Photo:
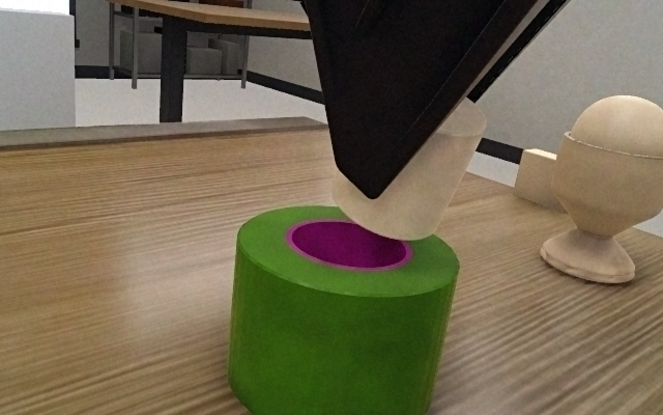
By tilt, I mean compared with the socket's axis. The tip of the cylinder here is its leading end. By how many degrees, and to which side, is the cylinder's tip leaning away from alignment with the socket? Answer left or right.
11 degrees, left
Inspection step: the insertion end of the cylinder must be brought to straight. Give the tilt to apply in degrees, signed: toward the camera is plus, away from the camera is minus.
15°
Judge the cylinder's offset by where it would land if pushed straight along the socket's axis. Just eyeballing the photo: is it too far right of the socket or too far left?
It's too far right.
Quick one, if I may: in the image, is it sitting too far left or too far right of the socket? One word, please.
right
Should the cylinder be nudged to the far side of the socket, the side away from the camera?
Yes
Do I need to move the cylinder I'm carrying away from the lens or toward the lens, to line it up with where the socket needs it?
I need to move it away from the lens.
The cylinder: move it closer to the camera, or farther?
Farther
